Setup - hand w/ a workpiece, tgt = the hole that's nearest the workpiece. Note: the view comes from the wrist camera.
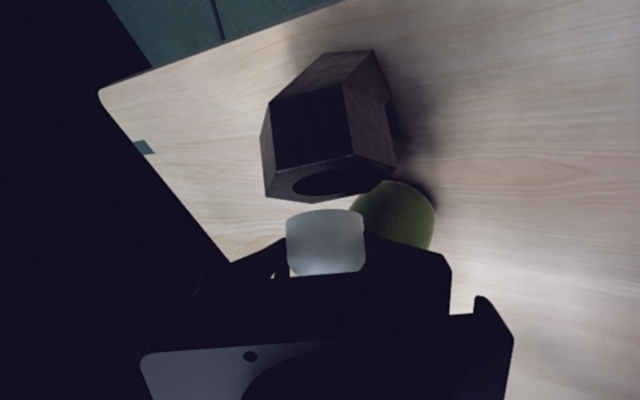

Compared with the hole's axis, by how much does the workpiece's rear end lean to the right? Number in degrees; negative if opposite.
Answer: -4.5
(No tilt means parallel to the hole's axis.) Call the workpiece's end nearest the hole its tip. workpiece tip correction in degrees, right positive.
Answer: -4.5
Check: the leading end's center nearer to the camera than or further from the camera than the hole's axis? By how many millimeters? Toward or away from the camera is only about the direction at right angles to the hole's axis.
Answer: Nearer, 7.8 mm
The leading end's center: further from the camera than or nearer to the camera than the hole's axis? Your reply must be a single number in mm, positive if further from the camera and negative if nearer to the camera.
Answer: -7.8
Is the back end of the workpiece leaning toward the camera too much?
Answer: Yes
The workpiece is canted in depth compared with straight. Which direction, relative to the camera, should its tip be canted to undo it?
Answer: Toward the camera
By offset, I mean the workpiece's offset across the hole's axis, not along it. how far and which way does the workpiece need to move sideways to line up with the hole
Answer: 6.4 mm right
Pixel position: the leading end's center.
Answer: [324, 221]
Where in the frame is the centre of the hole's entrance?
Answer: [329, 184]
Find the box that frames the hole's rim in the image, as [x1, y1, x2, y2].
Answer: [292, 169, 366, 196]
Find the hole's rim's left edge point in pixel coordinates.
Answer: [292, 189]
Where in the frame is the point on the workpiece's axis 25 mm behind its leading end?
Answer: [326, 265]
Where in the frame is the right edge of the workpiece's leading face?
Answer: [362, 218]
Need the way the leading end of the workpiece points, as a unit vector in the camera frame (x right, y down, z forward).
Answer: [-0.06, -0.93, 0.36]
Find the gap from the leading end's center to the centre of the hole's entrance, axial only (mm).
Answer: 24.2 mm
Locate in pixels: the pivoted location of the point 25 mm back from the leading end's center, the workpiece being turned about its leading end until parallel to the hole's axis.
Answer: [330, 266]
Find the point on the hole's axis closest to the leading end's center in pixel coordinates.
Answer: [335, 222]
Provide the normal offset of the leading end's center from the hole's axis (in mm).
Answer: 10.1 mm
